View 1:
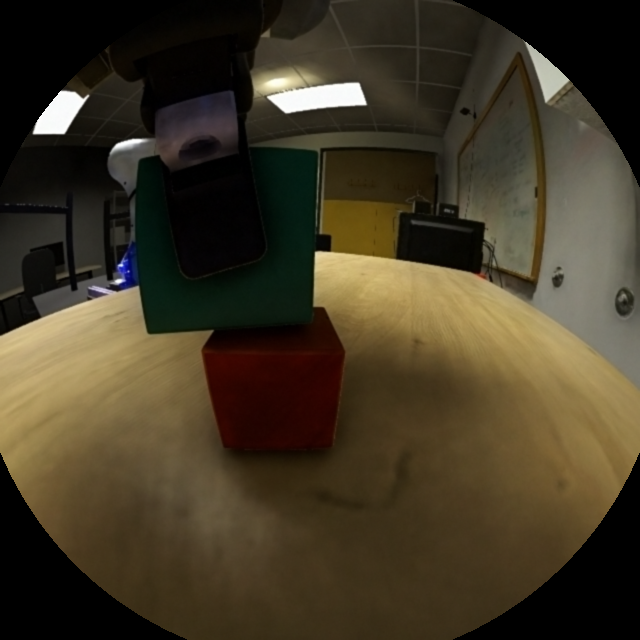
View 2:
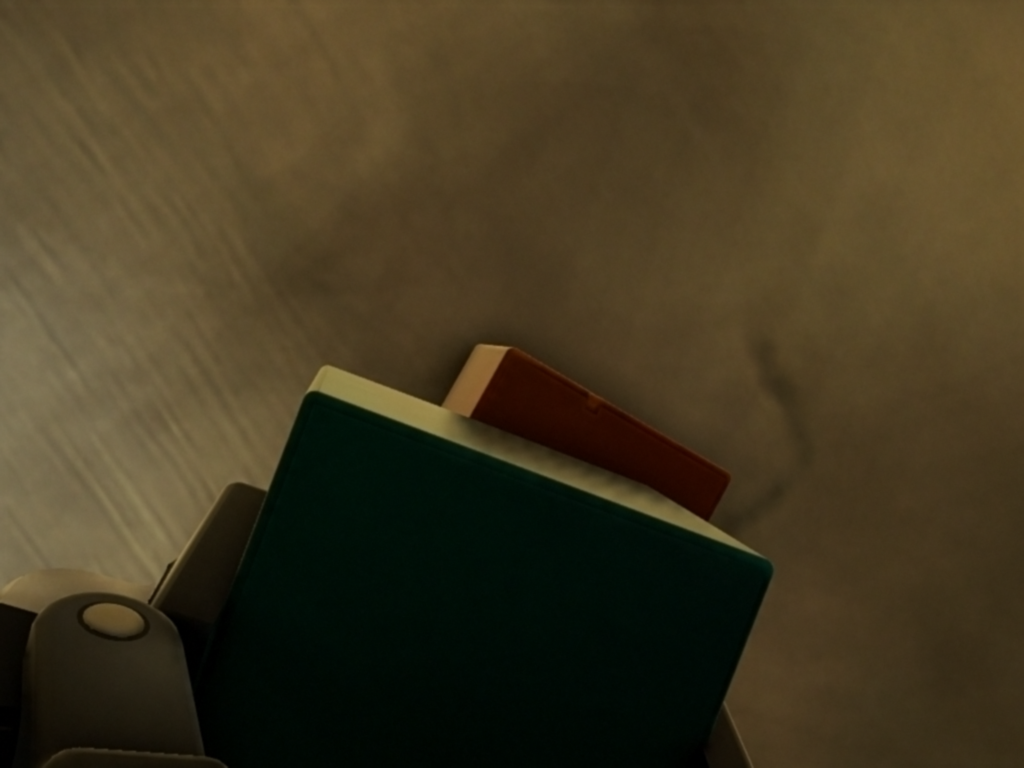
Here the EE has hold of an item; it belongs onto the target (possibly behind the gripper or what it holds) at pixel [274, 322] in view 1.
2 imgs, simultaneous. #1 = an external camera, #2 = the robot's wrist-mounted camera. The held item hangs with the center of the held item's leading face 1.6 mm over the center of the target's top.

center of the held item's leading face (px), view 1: (232, 306)
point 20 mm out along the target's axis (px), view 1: (275, 260)
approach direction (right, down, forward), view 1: [-0.05, 0.94, 0.34]
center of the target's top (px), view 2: (560, 529)
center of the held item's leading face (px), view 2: (427, 592)
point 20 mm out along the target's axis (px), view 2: (591, 557)
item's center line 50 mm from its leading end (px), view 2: (455, 720)
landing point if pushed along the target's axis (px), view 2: (426, 590)
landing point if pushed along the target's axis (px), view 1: (232, 310)
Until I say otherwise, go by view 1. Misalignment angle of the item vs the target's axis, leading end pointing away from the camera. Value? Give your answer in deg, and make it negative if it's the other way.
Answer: -1
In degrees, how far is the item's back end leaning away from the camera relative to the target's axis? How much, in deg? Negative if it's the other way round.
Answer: 1
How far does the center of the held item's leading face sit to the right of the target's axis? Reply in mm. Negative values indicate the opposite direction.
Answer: -15
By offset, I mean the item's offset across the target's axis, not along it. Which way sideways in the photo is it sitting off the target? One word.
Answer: left
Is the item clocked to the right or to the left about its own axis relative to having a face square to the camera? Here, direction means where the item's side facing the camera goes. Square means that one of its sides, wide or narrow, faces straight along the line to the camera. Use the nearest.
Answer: left
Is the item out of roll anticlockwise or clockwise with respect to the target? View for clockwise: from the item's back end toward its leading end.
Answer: anticlockwise
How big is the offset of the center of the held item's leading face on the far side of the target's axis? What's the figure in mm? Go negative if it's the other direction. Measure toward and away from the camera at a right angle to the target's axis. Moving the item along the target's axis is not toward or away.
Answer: 15
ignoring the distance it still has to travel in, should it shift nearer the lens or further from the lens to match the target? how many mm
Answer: nearer the lens, 15 mm
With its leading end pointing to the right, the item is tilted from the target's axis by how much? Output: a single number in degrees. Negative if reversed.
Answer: 1
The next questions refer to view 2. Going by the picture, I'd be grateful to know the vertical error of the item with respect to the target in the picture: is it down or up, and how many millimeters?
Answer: Down, 8 mm
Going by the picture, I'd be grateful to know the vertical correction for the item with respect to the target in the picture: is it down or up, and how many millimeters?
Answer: Up, 8 mm
